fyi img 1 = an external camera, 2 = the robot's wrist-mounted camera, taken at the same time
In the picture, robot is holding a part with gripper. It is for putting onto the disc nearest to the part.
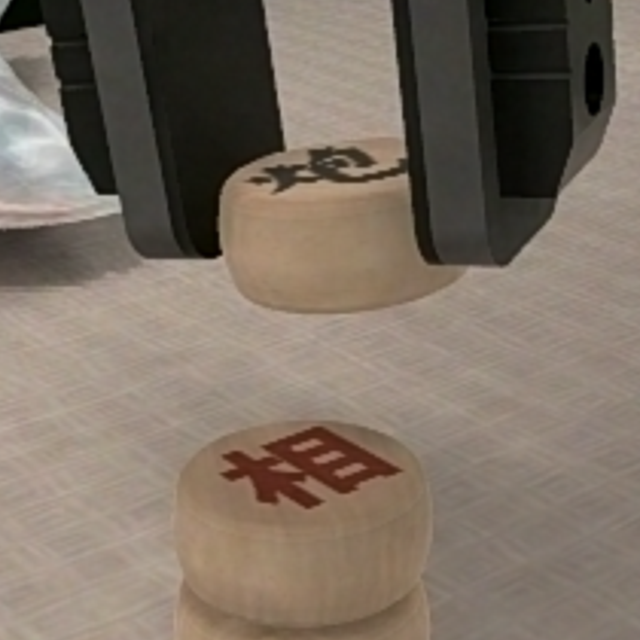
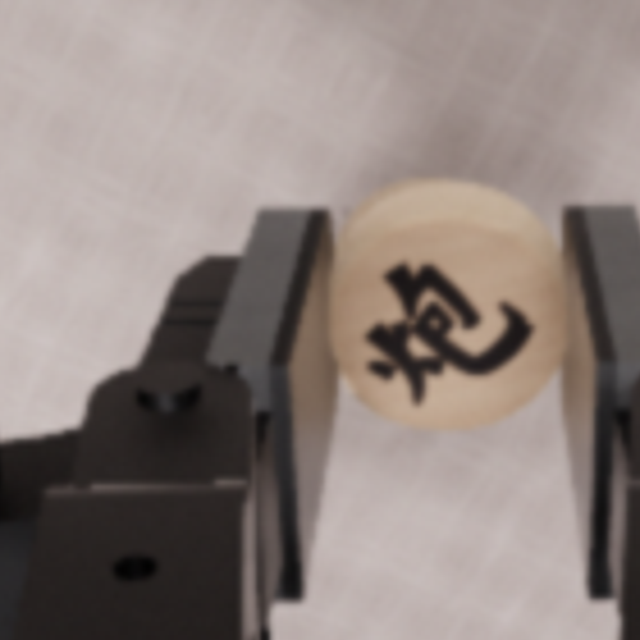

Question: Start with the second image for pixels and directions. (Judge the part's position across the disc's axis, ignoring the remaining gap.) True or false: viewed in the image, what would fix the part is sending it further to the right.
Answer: False
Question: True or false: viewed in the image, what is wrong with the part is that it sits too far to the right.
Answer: True
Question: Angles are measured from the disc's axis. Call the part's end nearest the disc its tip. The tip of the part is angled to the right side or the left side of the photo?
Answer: It is angled to the right side.
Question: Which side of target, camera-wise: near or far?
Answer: Near.
